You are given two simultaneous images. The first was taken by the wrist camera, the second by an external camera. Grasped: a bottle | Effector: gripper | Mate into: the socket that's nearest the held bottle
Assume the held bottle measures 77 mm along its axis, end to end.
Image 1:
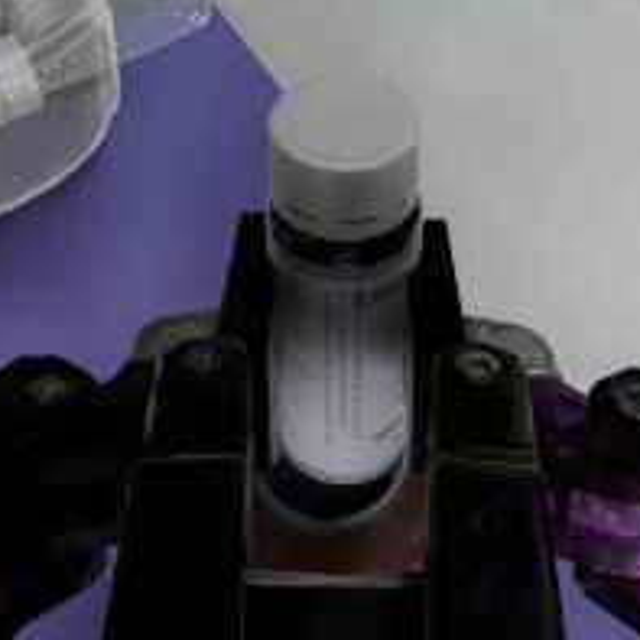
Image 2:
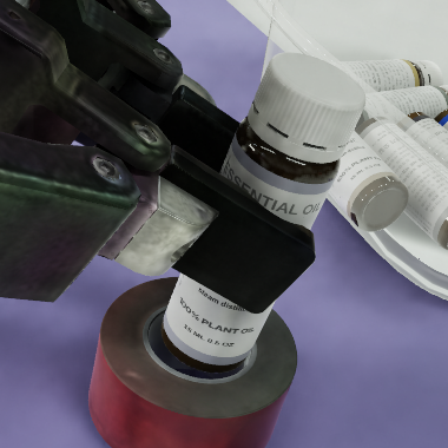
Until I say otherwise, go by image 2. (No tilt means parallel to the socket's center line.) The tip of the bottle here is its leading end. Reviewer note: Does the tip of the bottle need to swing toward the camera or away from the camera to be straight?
The tip needs to swing 2° away from the camera.
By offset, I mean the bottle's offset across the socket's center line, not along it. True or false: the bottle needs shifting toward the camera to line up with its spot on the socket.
False
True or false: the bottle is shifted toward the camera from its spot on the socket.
True
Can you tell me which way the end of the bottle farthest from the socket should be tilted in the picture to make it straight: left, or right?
Left
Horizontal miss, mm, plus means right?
1.0 mm
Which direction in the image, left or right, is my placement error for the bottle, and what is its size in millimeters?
Right, 1.0 mm
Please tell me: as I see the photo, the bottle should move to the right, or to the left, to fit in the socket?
To the left
